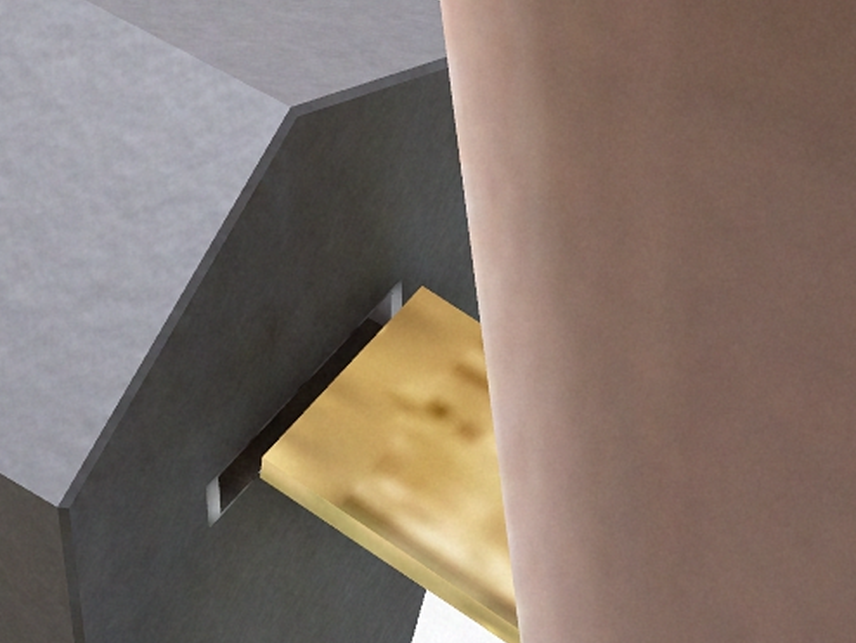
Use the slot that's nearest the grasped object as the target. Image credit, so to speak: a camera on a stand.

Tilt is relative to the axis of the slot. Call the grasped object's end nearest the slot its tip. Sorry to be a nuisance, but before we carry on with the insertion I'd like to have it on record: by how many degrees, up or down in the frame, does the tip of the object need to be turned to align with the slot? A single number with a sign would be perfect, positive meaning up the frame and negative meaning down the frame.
-4°
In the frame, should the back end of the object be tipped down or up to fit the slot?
up
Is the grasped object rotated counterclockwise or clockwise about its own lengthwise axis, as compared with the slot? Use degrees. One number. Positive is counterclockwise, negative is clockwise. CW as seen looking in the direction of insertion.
1
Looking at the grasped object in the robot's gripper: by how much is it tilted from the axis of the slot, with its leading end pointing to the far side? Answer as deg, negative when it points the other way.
-6
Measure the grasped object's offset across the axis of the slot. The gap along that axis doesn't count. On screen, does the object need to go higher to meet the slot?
No
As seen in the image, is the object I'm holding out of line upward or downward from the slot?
upward
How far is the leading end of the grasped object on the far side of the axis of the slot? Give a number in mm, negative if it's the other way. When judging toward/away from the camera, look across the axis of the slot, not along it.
-1
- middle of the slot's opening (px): (306, 401)
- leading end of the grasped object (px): (342, 380)
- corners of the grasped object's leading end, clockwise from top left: (422, 285), (418, 306), (260, 477), (262, 457)
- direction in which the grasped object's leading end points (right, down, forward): [-0.79, -0.53, 0.29]
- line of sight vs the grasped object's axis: 74°
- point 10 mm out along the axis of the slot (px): (405, 456)
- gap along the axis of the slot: 2 mm
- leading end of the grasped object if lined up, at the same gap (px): (328, 413)
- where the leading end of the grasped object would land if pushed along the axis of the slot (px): (320, 368)
